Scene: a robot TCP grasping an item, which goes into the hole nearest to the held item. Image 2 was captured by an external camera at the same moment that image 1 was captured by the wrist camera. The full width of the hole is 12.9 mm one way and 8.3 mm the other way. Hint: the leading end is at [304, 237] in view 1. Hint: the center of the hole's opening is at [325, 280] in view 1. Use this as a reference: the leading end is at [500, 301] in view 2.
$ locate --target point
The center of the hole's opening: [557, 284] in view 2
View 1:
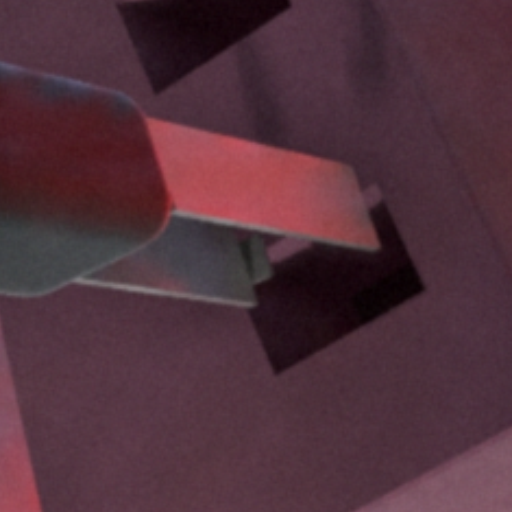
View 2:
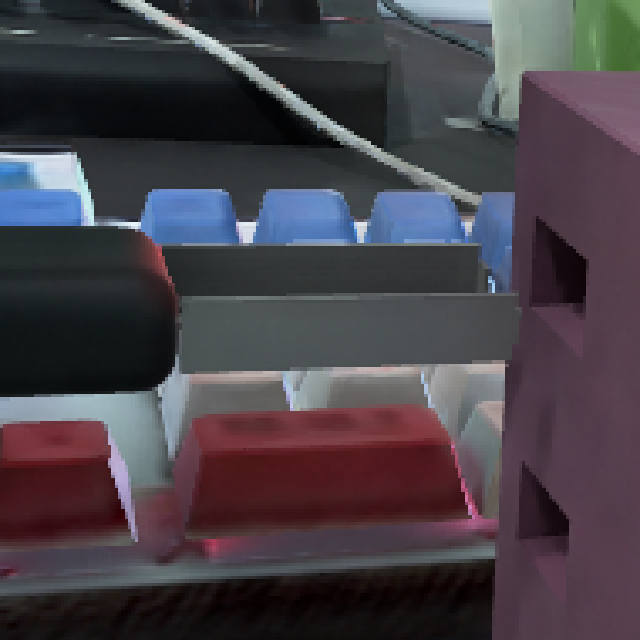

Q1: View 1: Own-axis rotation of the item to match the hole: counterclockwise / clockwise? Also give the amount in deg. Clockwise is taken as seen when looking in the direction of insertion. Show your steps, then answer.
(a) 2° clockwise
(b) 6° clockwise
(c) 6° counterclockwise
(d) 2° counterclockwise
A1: Across its leading end, its midline runs from [290, 197] to [318, 278]
Matched to the hole, that would run from [286, 199] to [322, 276]
So it's rolled about 6° clockwise
=> c
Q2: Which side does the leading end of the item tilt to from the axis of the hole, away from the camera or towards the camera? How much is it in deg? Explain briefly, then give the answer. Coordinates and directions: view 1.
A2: If it were straight, the item would be seen about 30° from end-on
It's seen about 29° from end-on
Its back end leans 30 - 29 = 1° towards the camera, so its leading end points away from the camera
=> 1° away
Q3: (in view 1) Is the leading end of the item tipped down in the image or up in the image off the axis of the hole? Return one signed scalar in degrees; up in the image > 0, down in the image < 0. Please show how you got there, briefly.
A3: Leading end at [304, 237]
30 mm back along its center line: [59, 192]
If it were straight, that would be at [56, 177]
The difference has a component of 13.9 px down in the image
At about 16.82 px/mm, that's 13.9 / 16.82 = 0.8 mm
Its back end leans asin(0.8 / 30) = 2° that way, so its leading end points up in the image
=> 2
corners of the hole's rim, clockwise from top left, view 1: [230, 270], [375, 182], [426, 289], [275, 376]
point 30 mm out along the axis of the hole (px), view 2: [183, 300]
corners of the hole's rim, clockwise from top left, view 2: [535, 214], [588, 260], [581, 358], [529, 306]
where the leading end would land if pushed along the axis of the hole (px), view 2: [549, 298]
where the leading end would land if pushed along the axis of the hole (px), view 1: [334, 245]
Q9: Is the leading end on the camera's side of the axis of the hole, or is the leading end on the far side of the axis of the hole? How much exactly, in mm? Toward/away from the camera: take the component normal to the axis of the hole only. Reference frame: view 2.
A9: 2.2 mm to the far side
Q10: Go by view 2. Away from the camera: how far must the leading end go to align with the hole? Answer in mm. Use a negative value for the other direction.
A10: -2.2
